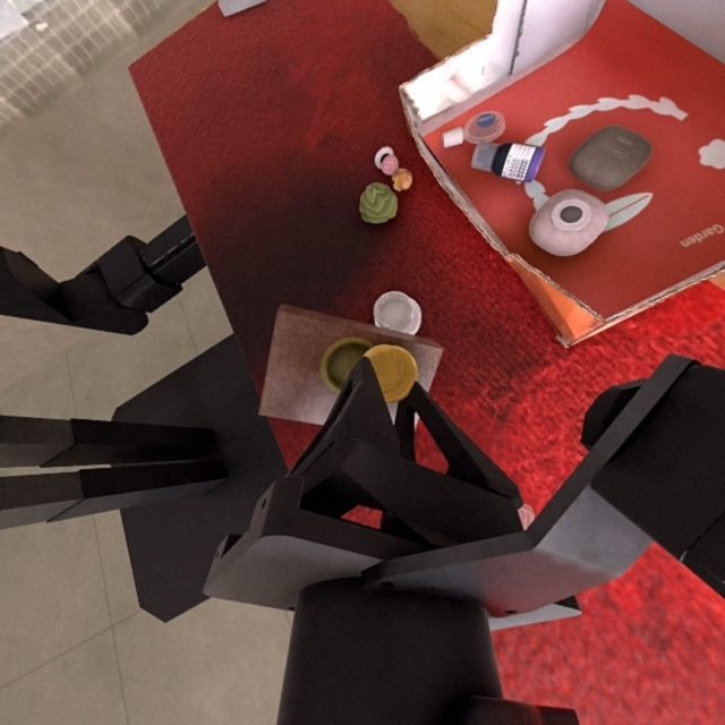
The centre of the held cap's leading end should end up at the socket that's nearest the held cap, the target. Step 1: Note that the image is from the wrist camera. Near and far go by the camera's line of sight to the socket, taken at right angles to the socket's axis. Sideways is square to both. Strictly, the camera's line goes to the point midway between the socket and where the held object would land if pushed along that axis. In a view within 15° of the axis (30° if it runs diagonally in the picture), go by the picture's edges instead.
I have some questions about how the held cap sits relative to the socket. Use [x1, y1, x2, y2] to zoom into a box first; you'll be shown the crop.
[250, 310, 450, 510]
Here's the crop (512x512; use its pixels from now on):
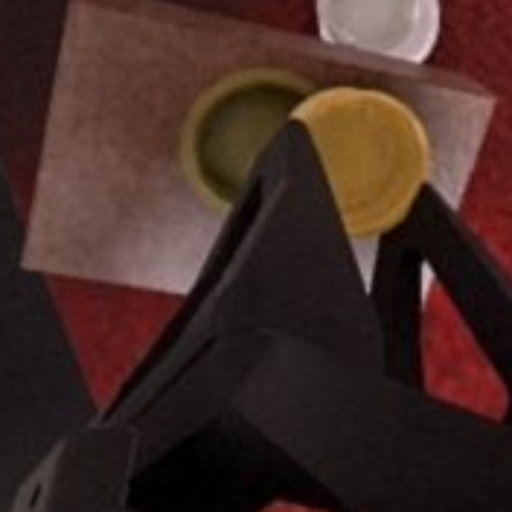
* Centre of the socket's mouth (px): (261, 147)
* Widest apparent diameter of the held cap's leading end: 133 px
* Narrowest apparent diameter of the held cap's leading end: 123 px
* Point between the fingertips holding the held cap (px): (346, 169)
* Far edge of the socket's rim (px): (285, 204)
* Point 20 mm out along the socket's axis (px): (270, 179)
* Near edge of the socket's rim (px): (236, 87)
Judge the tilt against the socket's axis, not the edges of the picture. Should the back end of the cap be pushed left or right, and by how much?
Left, 10°
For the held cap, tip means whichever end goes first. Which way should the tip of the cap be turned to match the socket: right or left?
Right
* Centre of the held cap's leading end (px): (339, 153)
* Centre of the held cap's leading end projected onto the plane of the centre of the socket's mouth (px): (329, 134)
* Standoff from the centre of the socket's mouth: 12.9 mm
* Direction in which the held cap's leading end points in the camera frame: [-0.25, -0.19, 0.95]
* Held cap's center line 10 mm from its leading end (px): (354, 163)
